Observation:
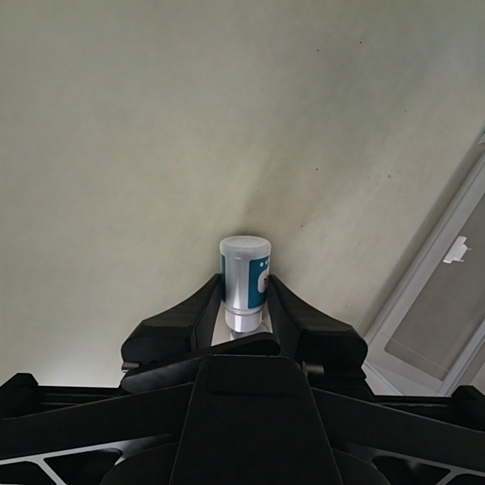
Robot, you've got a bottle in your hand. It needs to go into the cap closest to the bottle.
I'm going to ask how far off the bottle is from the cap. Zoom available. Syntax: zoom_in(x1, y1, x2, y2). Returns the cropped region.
zoom_in(160, 220, 330, 390)
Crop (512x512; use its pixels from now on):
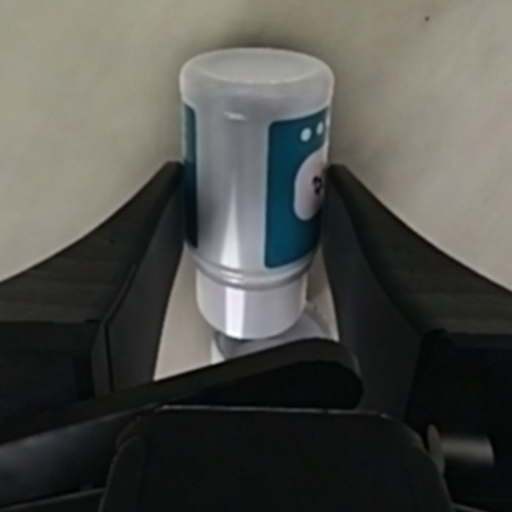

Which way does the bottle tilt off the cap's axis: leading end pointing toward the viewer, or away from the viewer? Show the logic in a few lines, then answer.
If it were straight, the bottle would be seen about 54° from end-on
It's seen about 47° from end-on
Its back end leans 54 - 47 = 7° toward the viewer, so its leading end points away from the viewer
So: Away

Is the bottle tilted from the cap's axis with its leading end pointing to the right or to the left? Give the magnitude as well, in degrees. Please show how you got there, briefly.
Leading end at [251, 292]
50 mm back along its center line: [254, 132]
If it were straight, that would be at [255, 124]
The difference has a component of 0.7 px to the right
At about 3.79 px/mm, that's 0.7 / 3.79 = 0.2 mm
Its back end leans asin(0.2 / 50) = 0° that way
So: 0 deg

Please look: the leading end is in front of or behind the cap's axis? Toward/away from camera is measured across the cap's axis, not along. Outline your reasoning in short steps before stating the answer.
Leading end at [251, 292], cap at [272, 330]
Gap along the axis ≈ 13.3 mm
Pushed straight in, it lands at [250, 333]
Its miss has a component of 4.6 px toward the viewer
Scale that way ≈ 2.54 px/mm
Offset = 4.6 / 2.54 = 1.8 mm
So: In front

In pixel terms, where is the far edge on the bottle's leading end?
[253, 255]

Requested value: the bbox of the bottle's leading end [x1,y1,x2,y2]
[197, 255, 305, 338]

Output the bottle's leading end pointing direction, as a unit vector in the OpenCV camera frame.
[-0.02, 0.96, 0.27]

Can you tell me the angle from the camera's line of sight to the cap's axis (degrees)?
50 deg

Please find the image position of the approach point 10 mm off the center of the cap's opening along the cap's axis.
[273, 299]

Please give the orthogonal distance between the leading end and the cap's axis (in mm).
6.9 mm
